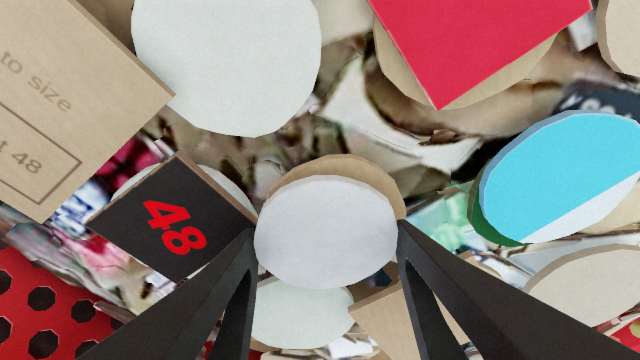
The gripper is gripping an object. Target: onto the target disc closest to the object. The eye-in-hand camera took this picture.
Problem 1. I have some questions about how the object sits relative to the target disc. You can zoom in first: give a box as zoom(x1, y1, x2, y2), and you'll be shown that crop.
zoom(110, 40, 430, 360)
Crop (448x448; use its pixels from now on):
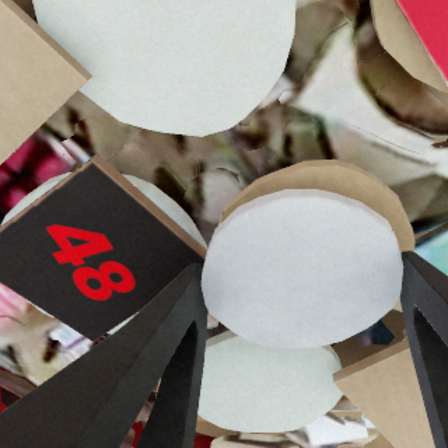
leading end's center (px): (302, 274)
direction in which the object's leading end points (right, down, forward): [-0.05, -0.52, 0.85]
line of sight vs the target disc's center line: 40°
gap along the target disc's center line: 6.3 mm
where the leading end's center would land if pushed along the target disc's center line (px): (301, 260)
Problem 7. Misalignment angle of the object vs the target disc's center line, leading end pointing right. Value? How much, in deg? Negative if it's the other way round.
0
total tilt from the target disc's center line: 0°
